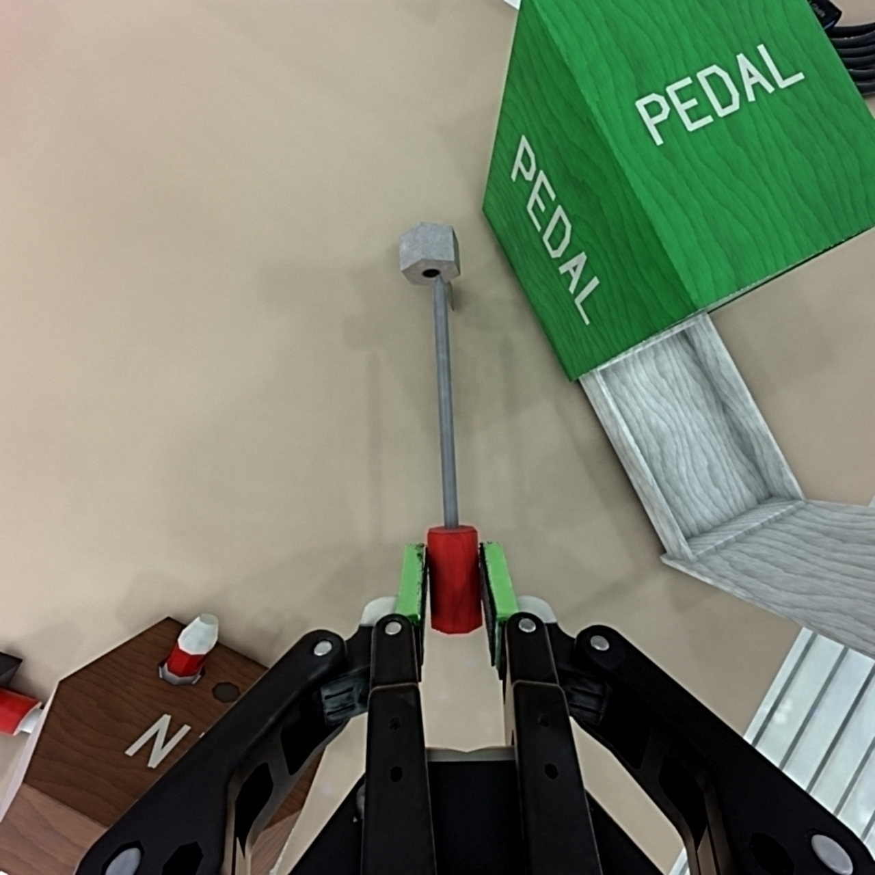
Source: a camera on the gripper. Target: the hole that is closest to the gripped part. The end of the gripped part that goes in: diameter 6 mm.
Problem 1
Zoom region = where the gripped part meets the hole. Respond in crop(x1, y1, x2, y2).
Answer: crop(390, 230, 500, 340)
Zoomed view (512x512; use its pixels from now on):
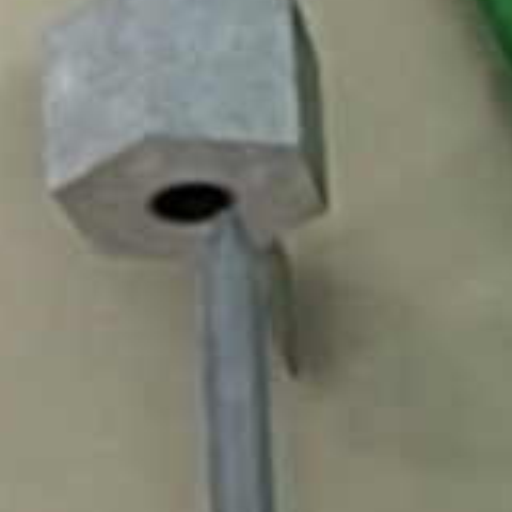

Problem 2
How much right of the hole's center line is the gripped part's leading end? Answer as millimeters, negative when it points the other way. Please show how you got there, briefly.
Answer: Leading end at (227, 214), hole at (191, 203)
Gap along the axis ≈ 3.3 mm
Pushed straight in, it lands at (225, 179)
Its miss has a component of 34.9 px right
Scale that way ≈ 10.8 px/mm
Offset = 34.9 / 10.8 = 3.2 mm
=> 3.2

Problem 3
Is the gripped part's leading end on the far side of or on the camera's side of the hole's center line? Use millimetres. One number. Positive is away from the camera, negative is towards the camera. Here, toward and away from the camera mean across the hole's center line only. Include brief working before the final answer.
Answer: Leading end at (227, 214), hole at (191, 203)
Gap along the axis ≈ 3.3 mm
Pushed straight in, it lands at (225, 179)
Its miss has a component of 21.1 px towards the camera
Scale that way ≈ 5.32 px/mm
Offset = 21.1 / 5.32 = 4.0 mm
=> -4.0

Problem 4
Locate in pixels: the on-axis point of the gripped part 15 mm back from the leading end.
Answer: (235, 372)

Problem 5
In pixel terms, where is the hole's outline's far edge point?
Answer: (193, 221)

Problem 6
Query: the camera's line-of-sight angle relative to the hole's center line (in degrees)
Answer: 63

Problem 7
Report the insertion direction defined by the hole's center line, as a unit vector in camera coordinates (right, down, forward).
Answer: [-0.06, -1.00, 0.05]
